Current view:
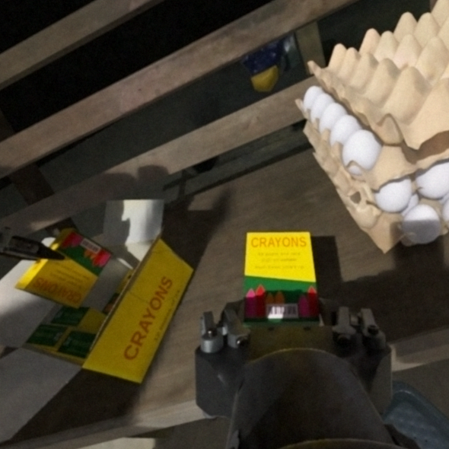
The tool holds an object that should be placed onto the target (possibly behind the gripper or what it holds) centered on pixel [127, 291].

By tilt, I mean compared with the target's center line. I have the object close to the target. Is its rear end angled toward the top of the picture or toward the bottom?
Bottom

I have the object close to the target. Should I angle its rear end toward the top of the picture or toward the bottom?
Top

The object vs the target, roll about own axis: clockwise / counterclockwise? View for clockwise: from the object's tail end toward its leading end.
Counterclockwise

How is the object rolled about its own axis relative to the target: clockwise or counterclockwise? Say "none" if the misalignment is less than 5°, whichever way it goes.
none

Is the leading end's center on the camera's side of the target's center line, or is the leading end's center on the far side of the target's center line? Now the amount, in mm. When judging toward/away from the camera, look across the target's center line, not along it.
Unclear from this view: probably between 16 mm to the camera's side and 2 mm to the camera's side. A closer look or another angle would help.
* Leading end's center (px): (92,278)
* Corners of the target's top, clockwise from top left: (130,269), (154,269), (124,318), (98,315)
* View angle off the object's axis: 62.7°
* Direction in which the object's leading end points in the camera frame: [0.33, 0.59, 0.74]
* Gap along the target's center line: 69 mm
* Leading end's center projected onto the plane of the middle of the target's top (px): (125,297)
